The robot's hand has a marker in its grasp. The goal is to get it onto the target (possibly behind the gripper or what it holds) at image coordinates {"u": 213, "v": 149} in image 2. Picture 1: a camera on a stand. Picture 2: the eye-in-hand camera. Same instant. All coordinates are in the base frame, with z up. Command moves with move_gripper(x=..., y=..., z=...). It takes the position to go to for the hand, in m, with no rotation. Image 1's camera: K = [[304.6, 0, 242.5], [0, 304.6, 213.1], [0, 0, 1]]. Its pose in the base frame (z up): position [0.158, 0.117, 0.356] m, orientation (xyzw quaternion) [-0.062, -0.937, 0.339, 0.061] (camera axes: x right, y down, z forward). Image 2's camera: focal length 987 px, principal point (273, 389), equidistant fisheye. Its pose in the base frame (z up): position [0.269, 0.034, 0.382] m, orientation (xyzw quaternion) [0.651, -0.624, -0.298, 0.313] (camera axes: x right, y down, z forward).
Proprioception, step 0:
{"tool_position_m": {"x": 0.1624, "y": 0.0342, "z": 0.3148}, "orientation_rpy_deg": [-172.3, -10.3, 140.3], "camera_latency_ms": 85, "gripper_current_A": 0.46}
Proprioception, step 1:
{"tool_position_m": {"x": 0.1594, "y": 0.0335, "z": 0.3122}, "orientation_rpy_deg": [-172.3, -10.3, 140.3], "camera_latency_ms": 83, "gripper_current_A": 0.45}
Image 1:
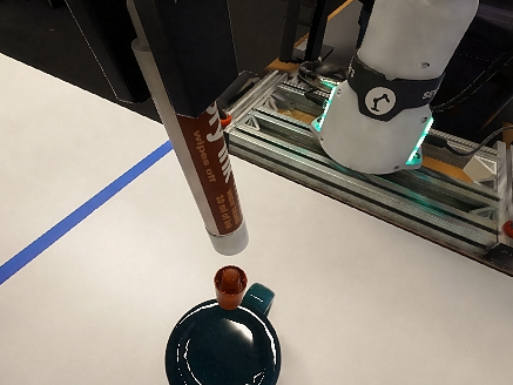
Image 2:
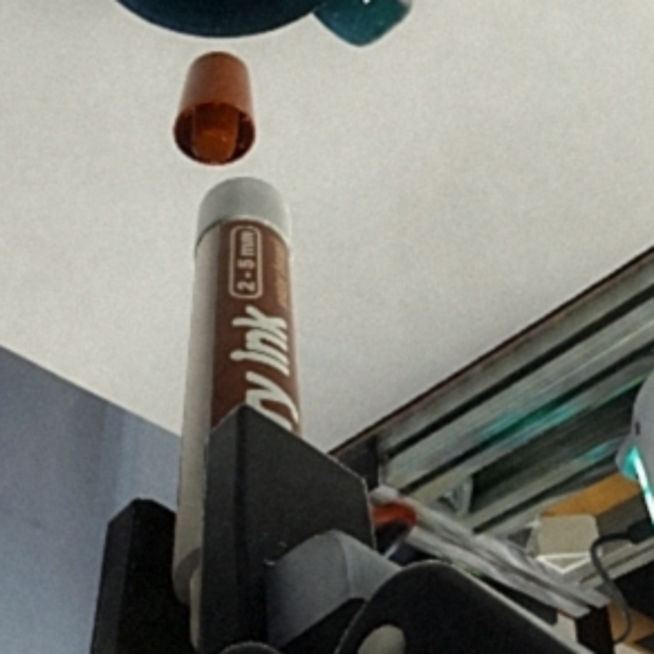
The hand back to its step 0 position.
move_gripper(x=0.1624, y=0.0342, z=0.3148)
